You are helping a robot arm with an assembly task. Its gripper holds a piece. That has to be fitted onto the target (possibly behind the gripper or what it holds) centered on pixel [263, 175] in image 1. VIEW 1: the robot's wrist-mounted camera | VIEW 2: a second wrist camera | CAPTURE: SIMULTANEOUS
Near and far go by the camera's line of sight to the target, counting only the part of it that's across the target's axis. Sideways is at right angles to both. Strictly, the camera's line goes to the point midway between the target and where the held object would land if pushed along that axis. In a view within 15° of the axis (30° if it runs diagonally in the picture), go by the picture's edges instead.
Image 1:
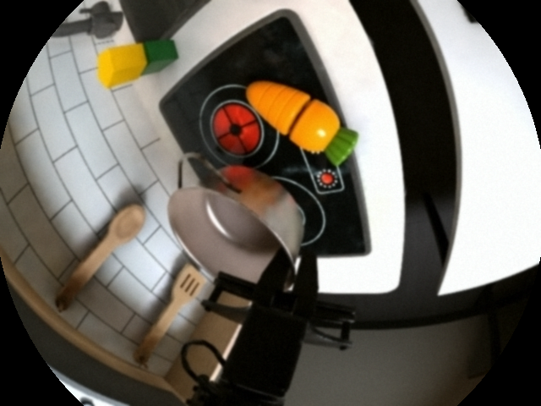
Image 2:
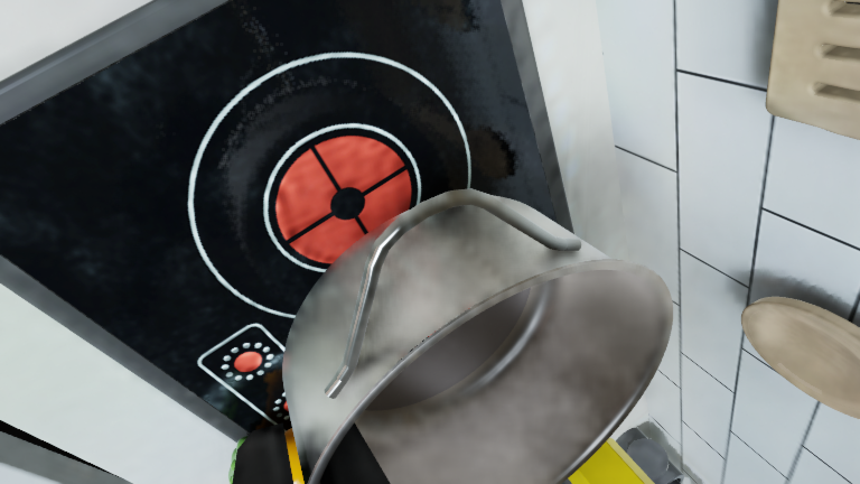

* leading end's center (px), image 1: (251, 214)
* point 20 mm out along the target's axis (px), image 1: (255, 185)
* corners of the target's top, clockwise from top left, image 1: (161, 105), (285, 14), (366, 253), (253, 254)
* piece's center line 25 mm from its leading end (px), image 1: (238, 231)
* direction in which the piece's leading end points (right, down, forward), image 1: [0.38, -0.55, 0.74]
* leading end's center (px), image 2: (430, 320)
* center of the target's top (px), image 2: (397, 299)
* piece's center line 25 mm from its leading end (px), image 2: (464, 369)
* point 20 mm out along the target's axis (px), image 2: (415, 326)
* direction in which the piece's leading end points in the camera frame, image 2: [-0.46, -0.52, 0.72]
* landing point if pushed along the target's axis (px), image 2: (389, 264)
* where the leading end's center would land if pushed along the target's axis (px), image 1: (266, 191)
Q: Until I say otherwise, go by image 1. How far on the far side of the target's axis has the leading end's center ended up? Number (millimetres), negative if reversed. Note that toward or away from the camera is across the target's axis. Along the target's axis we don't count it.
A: 15.8
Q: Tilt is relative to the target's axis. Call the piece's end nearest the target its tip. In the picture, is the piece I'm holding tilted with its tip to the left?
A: No
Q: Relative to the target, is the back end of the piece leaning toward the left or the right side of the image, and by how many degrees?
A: Toward the left side, 3 degrees
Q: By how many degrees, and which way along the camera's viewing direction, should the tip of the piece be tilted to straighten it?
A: 2° toward the camera
